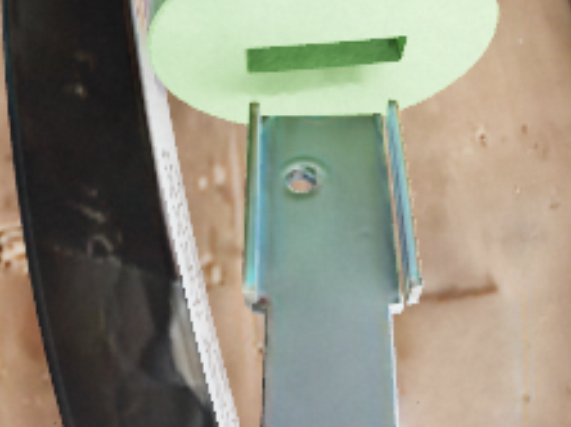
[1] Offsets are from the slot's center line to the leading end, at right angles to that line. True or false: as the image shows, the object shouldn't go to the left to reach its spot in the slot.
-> True
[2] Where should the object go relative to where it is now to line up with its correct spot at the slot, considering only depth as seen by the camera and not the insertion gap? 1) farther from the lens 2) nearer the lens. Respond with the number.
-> 2
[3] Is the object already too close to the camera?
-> No
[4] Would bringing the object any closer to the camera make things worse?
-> No
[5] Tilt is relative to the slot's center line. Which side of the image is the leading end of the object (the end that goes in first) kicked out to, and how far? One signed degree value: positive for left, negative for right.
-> -3°
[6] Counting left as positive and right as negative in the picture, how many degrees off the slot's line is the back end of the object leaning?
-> 3°
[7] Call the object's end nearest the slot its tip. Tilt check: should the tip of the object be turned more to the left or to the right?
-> left
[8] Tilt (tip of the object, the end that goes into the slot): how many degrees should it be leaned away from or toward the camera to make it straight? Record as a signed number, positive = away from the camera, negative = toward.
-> -14°
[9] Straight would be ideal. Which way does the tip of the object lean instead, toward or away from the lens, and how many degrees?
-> Away from the lens, 14°
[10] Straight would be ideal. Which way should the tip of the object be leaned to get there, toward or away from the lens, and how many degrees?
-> Toward the lens, 14°
